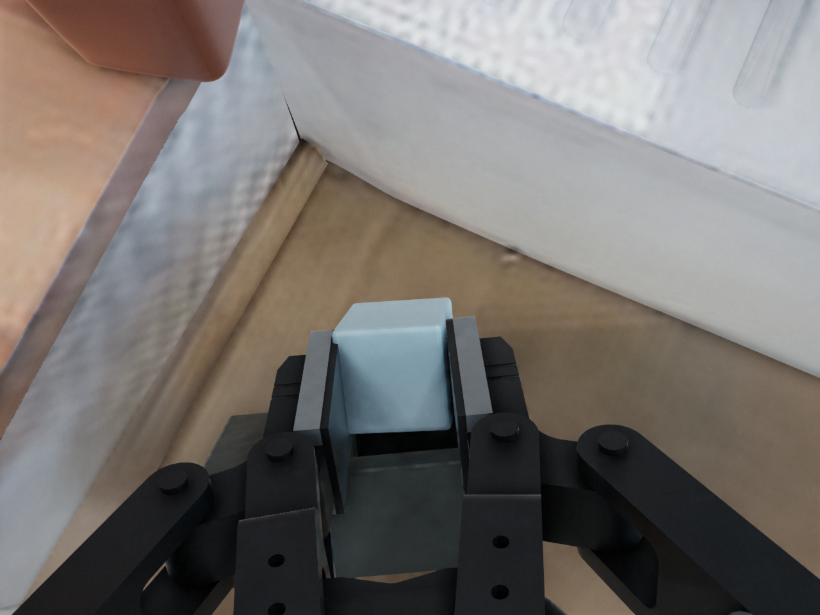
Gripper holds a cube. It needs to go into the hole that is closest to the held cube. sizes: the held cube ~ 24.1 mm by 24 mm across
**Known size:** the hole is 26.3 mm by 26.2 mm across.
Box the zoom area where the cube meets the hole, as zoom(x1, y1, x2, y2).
zoom(320, 280, 550, 510)
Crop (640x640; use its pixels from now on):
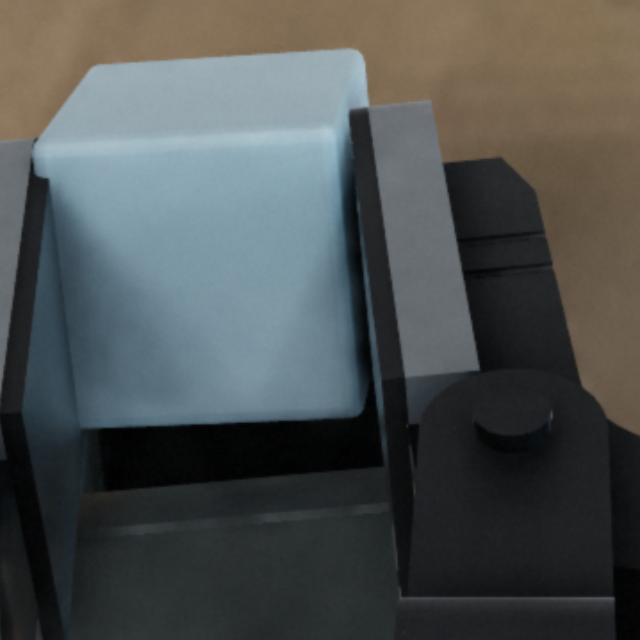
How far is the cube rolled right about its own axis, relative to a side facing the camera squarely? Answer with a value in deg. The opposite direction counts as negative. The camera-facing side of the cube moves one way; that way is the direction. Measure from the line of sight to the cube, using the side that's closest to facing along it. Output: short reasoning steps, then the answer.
Across its leading end, its midline runs from (93, 376) to (377, 363)
Square to the camera, that would run from (90, 386) to (377, 354)
So it's rolled about 10° left
So: -10
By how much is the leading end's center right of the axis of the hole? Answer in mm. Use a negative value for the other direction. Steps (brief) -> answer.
Leading end at (234, 370), hole at (235, 416)
Gap along the axis ≈ 5.5 mm
Pushed straight in, it lands at (240, 431)
Its miss has a component of 3.2 px right
Scale that way ≈ 11.86 px/mm
Offset = 3.2 / 11.86 = 0.3 mm
So: 0.3
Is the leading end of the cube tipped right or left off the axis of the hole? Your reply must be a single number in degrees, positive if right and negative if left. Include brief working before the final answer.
Leading end at (234, 370)
20 mm back along its center line: (209, 140)
If it were straight, that would be at (210, 139)
The difference has a component of 0.8 px left
At about 12.34 px/mm, that's 0.8 / 12.34 = 0.1 mm
Its rear end leans asin(0.1 / 20) = 0° that way
So: 0
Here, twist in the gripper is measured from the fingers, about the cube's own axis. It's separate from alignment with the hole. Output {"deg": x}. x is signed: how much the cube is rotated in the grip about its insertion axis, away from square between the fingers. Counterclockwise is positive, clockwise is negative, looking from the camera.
{"deg": -7}
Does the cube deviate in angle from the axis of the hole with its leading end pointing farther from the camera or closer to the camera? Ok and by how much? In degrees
0°
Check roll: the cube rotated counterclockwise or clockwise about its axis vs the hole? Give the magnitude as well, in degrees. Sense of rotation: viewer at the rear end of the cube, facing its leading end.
Clockwise, 8°
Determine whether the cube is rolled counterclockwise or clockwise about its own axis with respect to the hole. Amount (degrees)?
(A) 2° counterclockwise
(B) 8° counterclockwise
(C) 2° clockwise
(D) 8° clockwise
D
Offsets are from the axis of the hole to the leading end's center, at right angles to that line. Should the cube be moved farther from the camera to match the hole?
Yes
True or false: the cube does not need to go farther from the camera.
False
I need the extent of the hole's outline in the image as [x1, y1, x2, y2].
[72, 347, 399, 494]
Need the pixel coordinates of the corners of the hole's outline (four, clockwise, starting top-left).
(92, 373), (381, 347), (399, 465), (72, 494)
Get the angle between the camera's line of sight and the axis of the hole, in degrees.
68°
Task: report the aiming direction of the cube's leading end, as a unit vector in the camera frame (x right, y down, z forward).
[0.10, 0.96, 0.25]
